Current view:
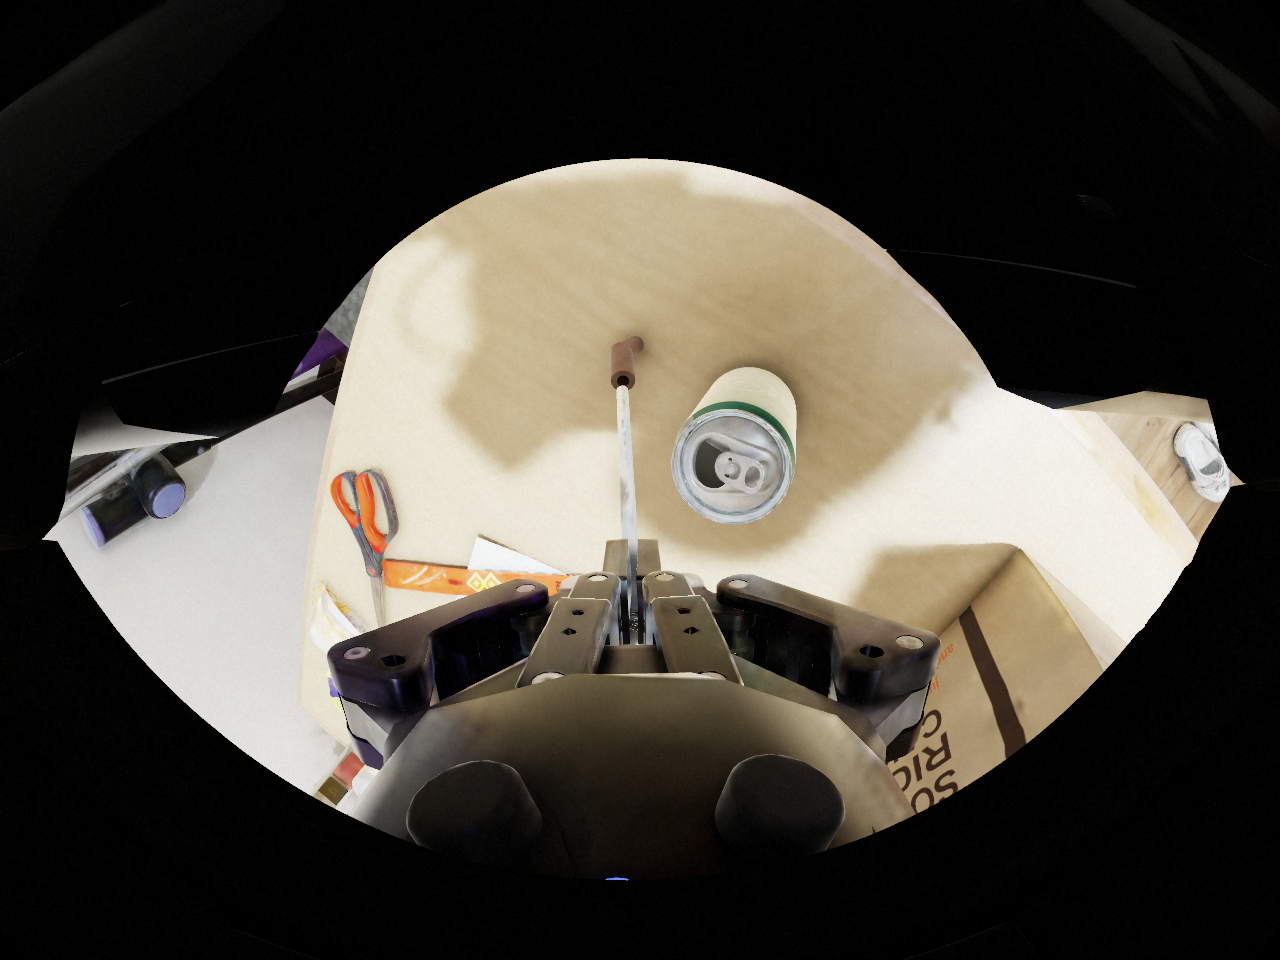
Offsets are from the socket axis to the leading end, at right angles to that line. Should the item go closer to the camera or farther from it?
Farther
